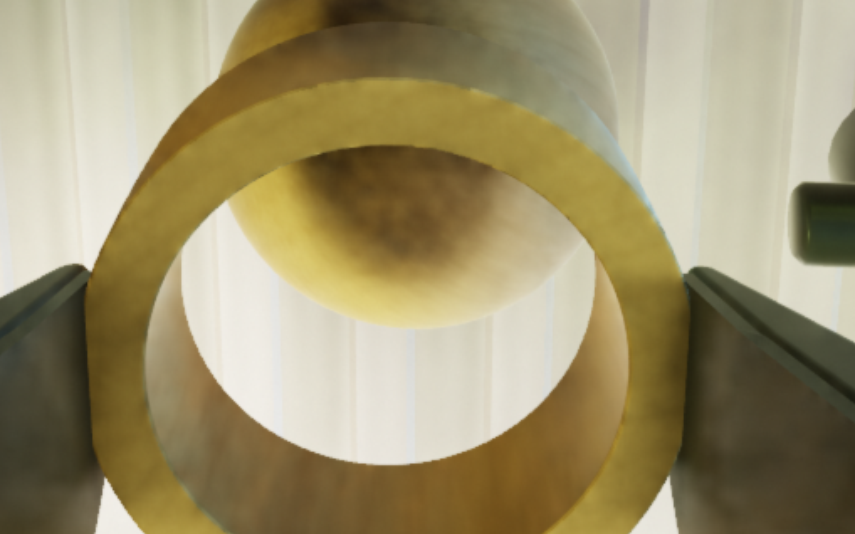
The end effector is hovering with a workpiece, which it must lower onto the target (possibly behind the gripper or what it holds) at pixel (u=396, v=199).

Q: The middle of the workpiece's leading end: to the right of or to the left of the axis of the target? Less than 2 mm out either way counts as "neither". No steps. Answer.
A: neither
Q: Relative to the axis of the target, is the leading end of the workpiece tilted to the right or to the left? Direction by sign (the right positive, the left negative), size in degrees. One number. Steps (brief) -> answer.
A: Leading end at (388, 280)
10 mm back along its center line: (387, 339)
If it were straight, that would be at (374, 341)
The difference has a component of 12.3 px to the right
At about 14.29 px/mm, that's 12.3 / 14.29 = 0.9 mm
Its rear end leans asin(0.9 / 10) = 5° that way, so its leading end points to the left
So: -5
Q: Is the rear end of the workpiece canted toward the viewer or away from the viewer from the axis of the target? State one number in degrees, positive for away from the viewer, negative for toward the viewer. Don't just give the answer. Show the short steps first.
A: Leading end at (388, 280)
10 mm back along its center line: (387, 339)
If it were straight, that would be at (374, 341)
The difference has a component of 5.2 px toward the viewer
At about 12.84 px/mm, that's 5.2 / 12.84 = 0.4 mm
Its rear end leans asin(0.4 / 10) = 2° that way, so its leading end points away from the viewer
So: -2
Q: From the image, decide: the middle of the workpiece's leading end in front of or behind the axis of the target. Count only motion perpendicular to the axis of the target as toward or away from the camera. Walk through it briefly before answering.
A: Leading end at (388, 280), target at (396, 199)
Gap along the axis ≈ 14.2 mm
Pushed straight on, it lands at (404, 210)
Its miss has a component of 9.1 px away from the viewer
Scale that way ≈ 10.63 px/mm
Offset = 9.1 / 10.63 = 0.9 mm
So: behind
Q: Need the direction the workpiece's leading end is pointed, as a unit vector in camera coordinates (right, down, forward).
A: [-0.01, -0.25, 0.97]
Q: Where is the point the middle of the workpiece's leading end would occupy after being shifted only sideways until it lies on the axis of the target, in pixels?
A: (379, 267)
